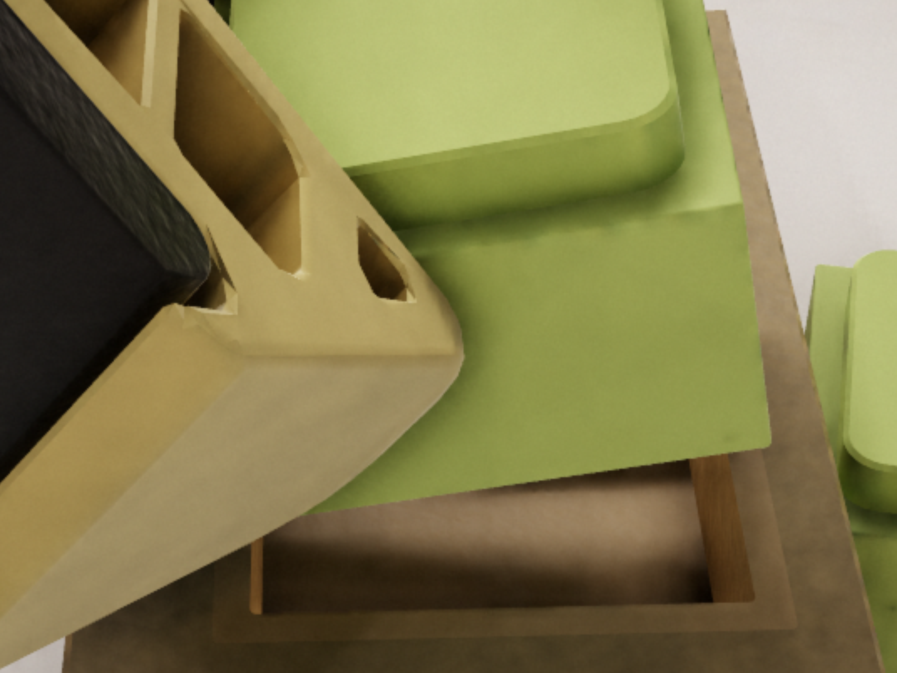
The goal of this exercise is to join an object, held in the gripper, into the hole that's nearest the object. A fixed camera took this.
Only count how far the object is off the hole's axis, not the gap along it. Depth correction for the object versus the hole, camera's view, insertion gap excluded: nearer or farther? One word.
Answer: nearer

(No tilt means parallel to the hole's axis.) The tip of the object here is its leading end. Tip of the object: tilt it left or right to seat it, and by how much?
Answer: Left by 11°

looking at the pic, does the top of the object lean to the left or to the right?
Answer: left

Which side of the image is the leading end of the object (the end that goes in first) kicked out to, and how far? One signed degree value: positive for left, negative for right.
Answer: -11°

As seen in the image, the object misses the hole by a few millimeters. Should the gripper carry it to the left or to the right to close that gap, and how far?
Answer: To the left, 0.7 mm
